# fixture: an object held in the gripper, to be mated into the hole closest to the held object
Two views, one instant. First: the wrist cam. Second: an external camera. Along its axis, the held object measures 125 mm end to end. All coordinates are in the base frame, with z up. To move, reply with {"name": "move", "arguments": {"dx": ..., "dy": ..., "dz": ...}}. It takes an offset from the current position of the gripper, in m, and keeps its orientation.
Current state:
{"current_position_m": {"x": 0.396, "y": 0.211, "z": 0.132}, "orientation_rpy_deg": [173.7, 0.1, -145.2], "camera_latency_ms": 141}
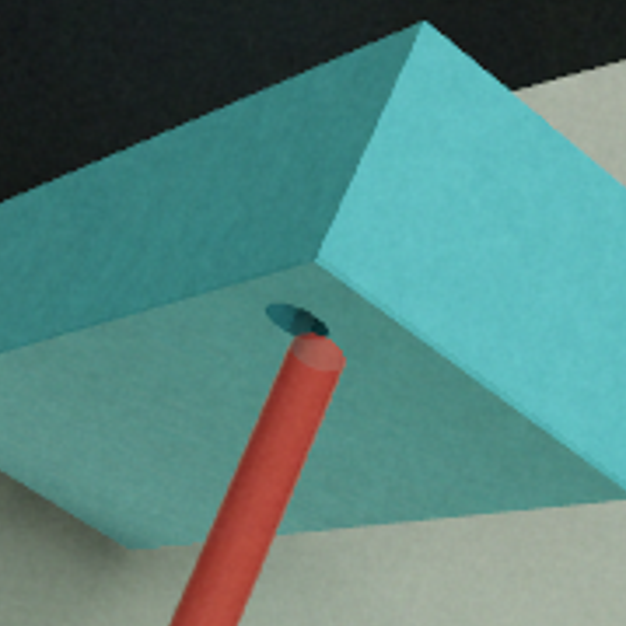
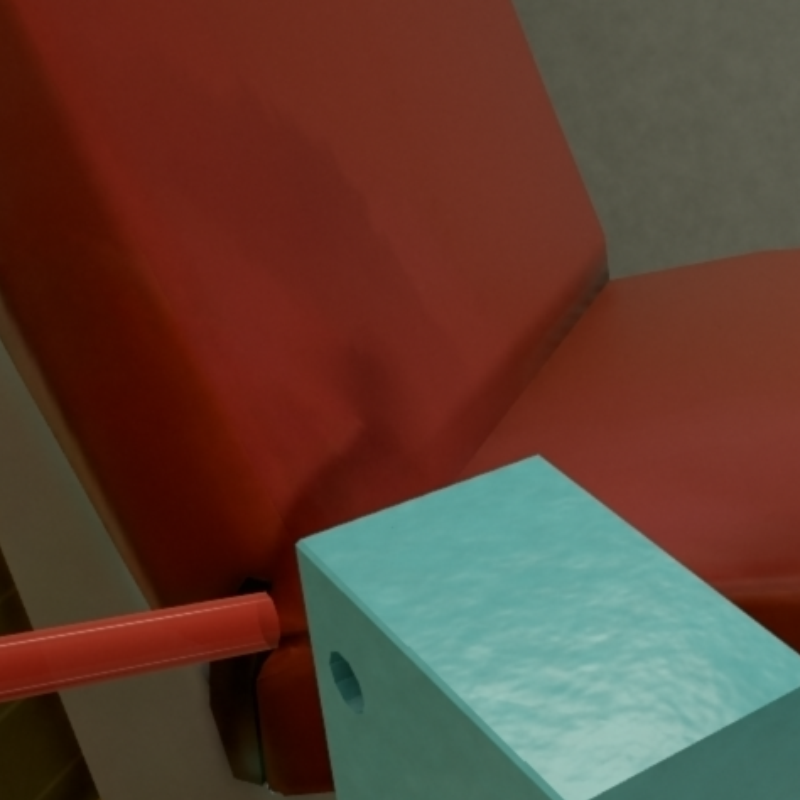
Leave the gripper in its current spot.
{"name": "move", "arguments": {"dx": 0.000, "dy": 0.000, "dz": 0.000}}

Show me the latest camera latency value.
141 ms
